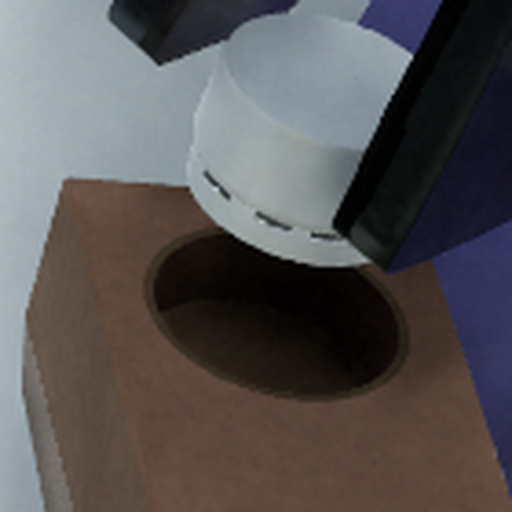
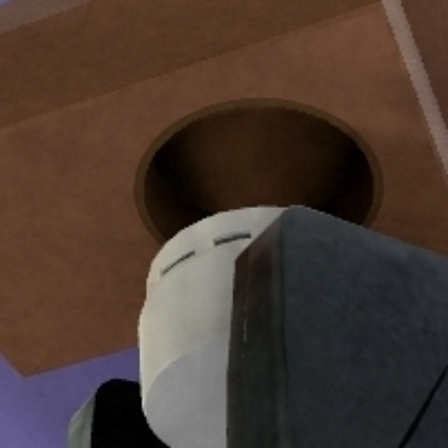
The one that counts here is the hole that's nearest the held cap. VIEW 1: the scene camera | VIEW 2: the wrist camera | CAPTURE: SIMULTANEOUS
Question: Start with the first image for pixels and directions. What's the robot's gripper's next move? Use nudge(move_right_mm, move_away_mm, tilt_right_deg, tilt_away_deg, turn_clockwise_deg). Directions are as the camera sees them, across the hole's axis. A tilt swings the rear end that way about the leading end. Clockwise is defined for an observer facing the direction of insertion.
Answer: nudge(1.6, 0.2, -2, -3, 0)
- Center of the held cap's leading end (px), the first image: (294, 197)
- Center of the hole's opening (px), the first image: (276, 312)
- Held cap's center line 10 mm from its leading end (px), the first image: (325, 110)
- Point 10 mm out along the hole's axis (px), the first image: (303, 228)
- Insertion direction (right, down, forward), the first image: [-0.22, 0.78, 0.58]
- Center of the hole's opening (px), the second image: (259, 195)
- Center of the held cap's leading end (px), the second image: (259, 282)
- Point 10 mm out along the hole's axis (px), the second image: (261, 268)
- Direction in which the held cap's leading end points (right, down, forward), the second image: [-0.09, -0.74, 0.66]
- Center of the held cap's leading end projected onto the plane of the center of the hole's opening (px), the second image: (257, 184)
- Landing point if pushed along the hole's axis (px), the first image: (259, 308)

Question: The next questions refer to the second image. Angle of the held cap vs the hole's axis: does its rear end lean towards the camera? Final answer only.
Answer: No
